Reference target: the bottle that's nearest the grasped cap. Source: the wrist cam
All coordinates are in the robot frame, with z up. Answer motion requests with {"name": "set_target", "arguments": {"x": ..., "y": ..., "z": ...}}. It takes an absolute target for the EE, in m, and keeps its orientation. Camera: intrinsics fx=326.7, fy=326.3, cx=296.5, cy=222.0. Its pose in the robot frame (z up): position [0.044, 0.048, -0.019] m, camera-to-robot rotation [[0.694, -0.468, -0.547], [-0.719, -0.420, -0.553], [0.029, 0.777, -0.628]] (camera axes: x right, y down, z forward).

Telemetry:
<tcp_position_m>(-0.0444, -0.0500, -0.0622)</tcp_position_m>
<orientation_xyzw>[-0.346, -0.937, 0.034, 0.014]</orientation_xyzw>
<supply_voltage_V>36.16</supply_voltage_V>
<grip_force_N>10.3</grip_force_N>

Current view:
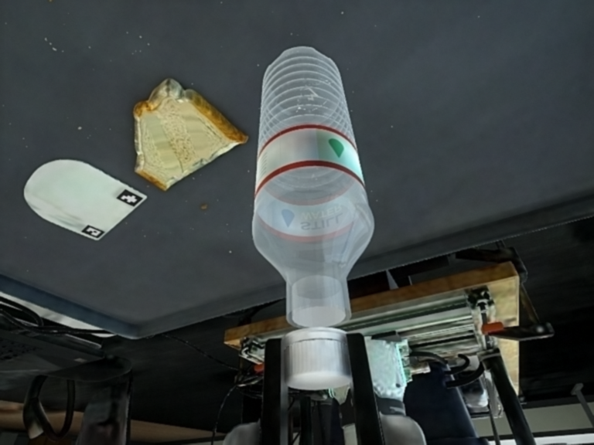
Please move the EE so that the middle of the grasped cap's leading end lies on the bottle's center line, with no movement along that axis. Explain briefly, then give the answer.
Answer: Now at (-0.0444, -0.0500, -0.0622)
Move by (0.0014, -0.0011, 0.0000)
x: -0.0444 + 0.0014 = -0.0430
y: -0.0500 - 0.0011 = -0.0511
z: -0.0622 + 0.0000 = -0.0622
=> {"name": "set_target", "arguments": {"x": -0.0430, "y": -0.0511, "z": -0.0622}}
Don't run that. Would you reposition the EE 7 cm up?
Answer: {"name": "set_target", "arguments": {"x": -0.0444, "y": -0.0500, "z": 0.0078}}
